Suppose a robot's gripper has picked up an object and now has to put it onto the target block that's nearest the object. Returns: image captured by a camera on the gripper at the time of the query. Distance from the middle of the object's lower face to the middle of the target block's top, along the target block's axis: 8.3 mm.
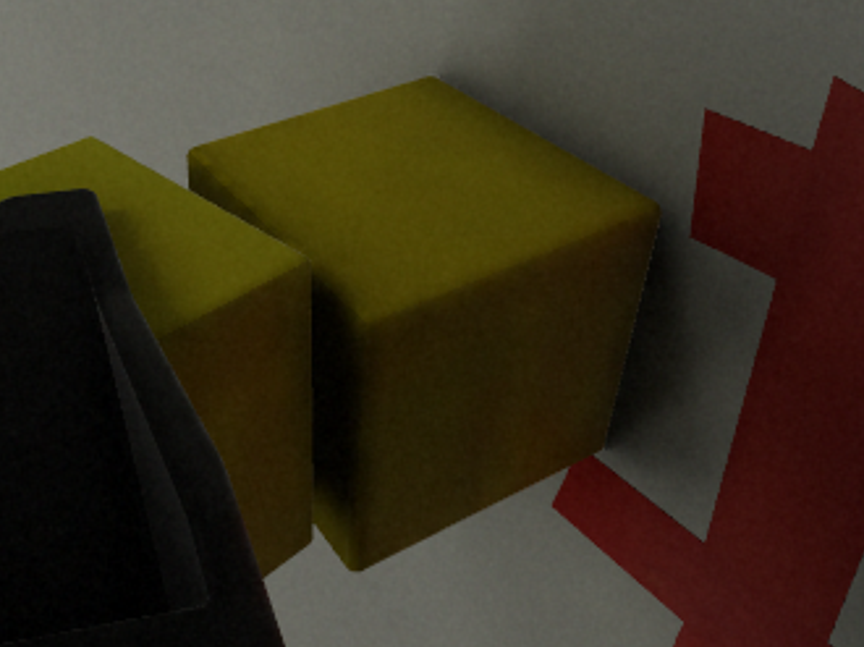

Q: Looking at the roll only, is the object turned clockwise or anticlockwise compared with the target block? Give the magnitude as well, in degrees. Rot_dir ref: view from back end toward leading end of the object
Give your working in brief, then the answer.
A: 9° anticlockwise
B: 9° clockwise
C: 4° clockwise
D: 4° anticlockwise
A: Across its leading end, its midline runs from (188, 184) to (208, 448)
Matched to the target block, that would run from (195, 189) to (201, 442)
So it's rolled about 4° anticlockwise
So: D
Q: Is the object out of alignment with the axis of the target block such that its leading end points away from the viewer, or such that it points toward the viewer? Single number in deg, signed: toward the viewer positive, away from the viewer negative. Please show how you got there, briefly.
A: If it were straight, the object would be seen about 72° from end-on
It's seen about 62° from end-on
Its back end leans 72 - 62 = 10° toward the viewer, so its leading end points away from the viewer
So: -10
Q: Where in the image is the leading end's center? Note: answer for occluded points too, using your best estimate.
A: (199, 326)
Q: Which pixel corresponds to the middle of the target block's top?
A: (262, 352)
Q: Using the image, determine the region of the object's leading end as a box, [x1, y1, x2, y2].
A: [92, 131, 317, 543]
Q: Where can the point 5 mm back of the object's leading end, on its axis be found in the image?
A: (173, 340)
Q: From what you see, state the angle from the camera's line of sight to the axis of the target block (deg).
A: 69°
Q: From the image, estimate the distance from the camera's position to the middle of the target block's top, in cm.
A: 14.7 cm
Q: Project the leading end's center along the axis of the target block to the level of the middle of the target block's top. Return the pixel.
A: (246, 309)
